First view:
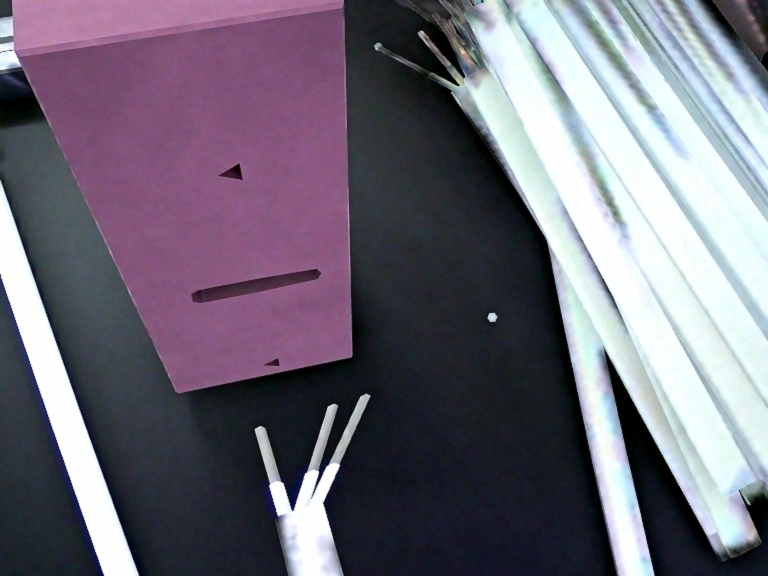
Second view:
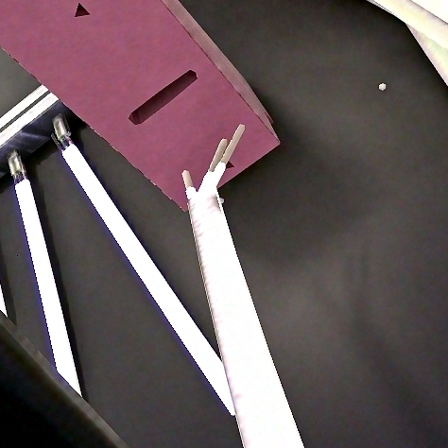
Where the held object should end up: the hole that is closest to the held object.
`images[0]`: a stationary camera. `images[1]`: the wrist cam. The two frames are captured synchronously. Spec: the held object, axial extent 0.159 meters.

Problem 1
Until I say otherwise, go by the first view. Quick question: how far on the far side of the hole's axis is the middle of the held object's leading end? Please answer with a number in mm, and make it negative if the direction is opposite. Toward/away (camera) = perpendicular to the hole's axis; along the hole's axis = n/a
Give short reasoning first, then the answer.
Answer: The first view: leading end at [313, 413], hole at [257, 285]
The second view: leading end at [213, 150], hole at [163, 97]
Let g be the gap along the axis, d the offset away from the first view's camera, and s the offset to the right in the first view
s ≈ 5.7 mm
In the first view it looks 26.2 mm out along the axis: 0.86 g + 0.51 d - 0.01 s = 26.2
In the second view it looks 18.4 mm out along the axis: 0.52 g + 0.78 d - 0.35 s = 18.4
Solving: g = 24.8 mm, d = 9.6 mm
Final answer: 9.6
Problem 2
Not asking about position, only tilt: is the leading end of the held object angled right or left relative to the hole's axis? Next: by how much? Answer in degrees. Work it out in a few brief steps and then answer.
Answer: Leading end at [313, 413]
30 mm back along its center line: [359, 551]
If it were straight, that would be at [346, 568]
The difference has a component of 15.5 px right
At about 5.81 px/mm, that's 15.5 / 5.81 = 2.7 mm
Its back end leans asin(2.7 / 30) = 5° that way, so its leading end points left
Final answer: 5 degrees left
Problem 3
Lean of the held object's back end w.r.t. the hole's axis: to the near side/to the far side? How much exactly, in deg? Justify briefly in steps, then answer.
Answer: If it were straight, the held object would be seen about 68° from end-on
It's seen about 55° from end-on
Its back end leans 68 - 55 = 13° to the near side, so its leading end points to the far side
Final answer: 13 degrees to the near side
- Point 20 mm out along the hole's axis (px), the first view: [274, 376]
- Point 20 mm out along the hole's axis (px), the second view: [174, 132]
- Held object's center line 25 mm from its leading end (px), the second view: [227, 184]
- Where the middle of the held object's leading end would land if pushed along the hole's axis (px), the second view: [196, 106]
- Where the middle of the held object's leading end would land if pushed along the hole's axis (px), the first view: [290, 303]
